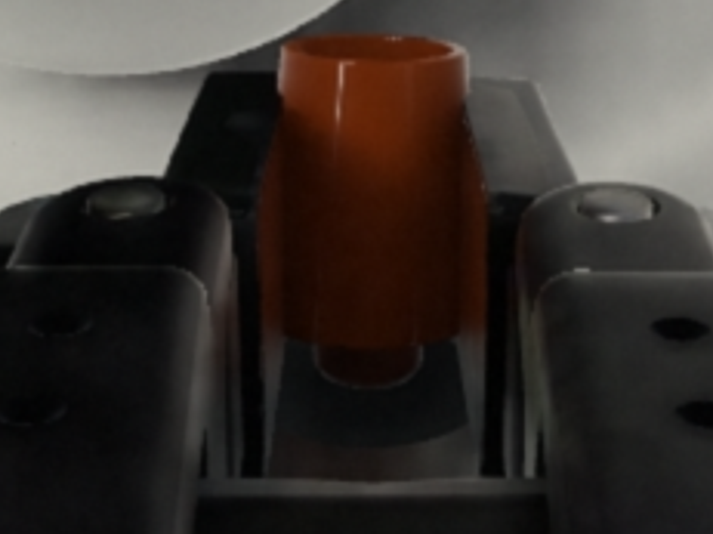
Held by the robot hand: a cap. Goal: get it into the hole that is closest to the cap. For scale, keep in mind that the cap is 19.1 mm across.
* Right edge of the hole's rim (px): [491, 384]
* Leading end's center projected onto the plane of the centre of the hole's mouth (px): [367, 390]

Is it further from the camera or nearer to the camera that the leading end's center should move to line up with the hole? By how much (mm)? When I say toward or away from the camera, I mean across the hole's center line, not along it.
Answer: Further, 1.5 mm
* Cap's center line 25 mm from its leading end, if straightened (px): [376, 102]

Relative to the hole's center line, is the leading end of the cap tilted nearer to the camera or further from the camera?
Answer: Nearer
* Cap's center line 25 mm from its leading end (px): [374, 88]
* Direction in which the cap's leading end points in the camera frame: [-0.04, 0.97, 0.22]
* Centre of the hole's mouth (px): [367, 381]
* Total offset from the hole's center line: 1.5 mm
